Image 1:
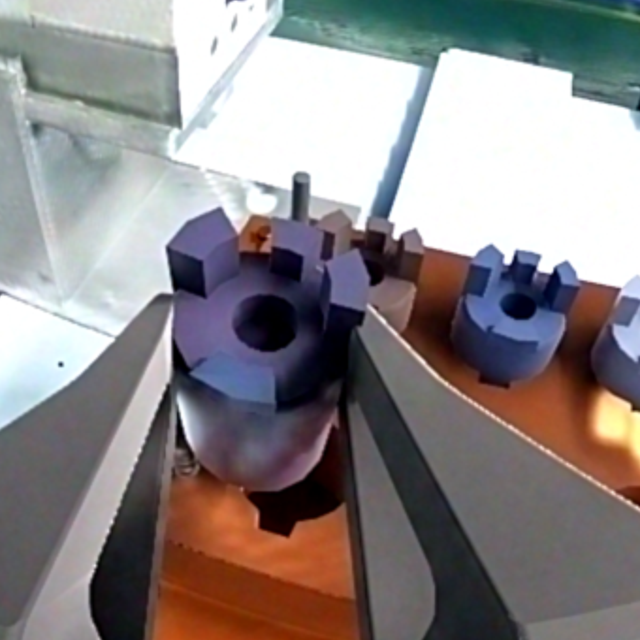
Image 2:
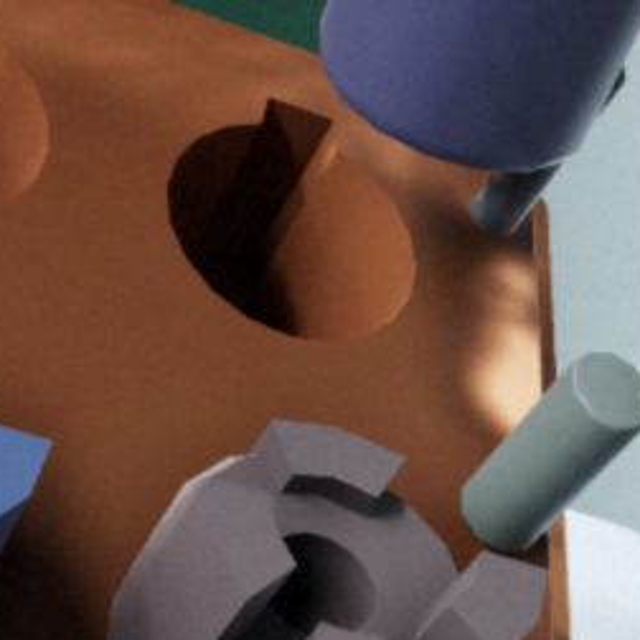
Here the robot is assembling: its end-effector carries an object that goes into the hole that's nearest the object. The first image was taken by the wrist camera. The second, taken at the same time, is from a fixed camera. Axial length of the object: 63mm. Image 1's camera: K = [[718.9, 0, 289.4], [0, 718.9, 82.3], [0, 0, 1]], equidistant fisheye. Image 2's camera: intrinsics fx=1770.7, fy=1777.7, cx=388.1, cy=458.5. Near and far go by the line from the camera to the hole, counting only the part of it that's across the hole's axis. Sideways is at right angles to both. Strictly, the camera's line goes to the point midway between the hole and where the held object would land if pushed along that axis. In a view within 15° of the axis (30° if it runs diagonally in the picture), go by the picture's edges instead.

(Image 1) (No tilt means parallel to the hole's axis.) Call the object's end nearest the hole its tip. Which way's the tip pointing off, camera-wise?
Away from the camera.
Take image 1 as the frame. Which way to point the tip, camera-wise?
Toward the camera.
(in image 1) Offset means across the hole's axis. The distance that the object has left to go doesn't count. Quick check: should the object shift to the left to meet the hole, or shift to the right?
It should shift to the right.
